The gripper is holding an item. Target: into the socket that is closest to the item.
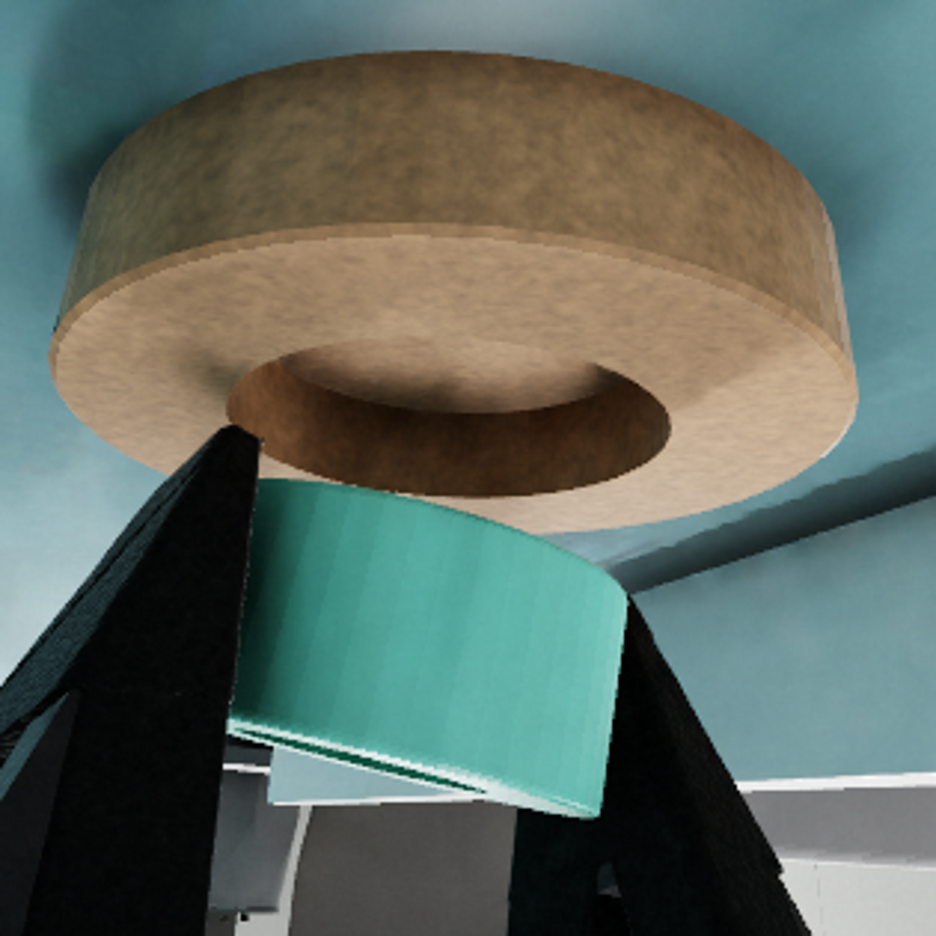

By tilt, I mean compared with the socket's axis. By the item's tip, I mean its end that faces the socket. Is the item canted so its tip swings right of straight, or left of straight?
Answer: Right
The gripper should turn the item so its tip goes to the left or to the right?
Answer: So the tip goes to the left.
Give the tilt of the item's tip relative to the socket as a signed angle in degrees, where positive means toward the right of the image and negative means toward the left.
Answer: +10°
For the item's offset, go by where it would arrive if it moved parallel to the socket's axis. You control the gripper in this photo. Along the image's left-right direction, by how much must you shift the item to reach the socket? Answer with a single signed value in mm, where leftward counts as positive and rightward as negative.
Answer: -3.1 mm
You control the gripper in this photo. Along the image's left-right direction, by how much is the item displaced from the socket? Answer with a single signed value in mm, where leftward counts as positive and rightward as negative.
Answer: +3.1 mm
